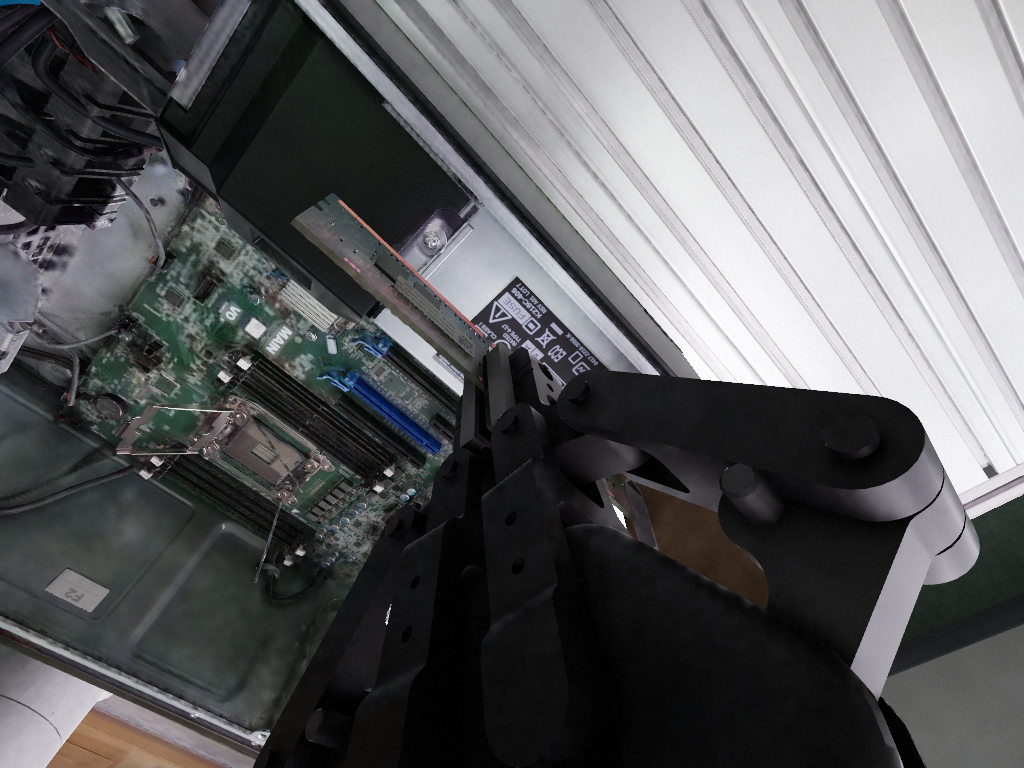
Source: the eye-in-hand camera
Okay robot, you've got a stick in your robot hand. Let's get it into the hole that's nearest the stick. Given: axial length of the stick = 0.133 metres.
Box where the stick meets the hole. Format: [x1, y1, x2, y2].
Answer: [350, 310, 710, 670]
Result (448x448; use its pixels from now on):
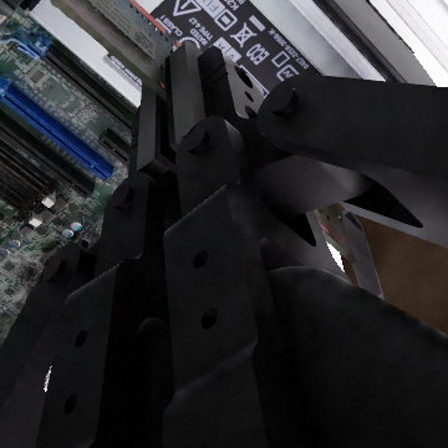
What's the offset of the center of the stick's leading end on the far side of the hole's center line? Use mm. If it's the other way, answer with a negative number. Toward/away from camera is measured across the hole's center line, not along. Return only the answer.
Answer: 11
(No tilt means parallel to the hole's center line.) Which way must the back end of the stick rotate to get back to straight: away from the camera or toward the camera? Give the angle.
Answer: Away from the camera, 6°
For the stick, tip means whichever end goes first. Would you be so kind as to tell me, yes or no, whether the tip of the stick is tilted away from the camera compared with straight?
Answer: Yes
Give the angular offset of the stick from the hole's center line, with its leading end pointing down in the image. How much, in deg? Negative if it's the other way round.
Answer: 0
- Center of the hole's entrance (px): x=359, y=251
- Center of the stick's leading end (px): x=340, y=221
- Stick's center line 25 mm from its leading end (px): x=288, y=174
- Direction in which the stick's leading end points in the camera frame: [0.67, 0.61, 0.42]
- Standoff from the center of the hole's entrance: 3 mm
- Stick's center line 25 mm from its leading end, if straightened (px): x=284, y=170
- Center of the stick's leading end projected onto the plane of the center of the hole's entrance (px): x=347, y=227
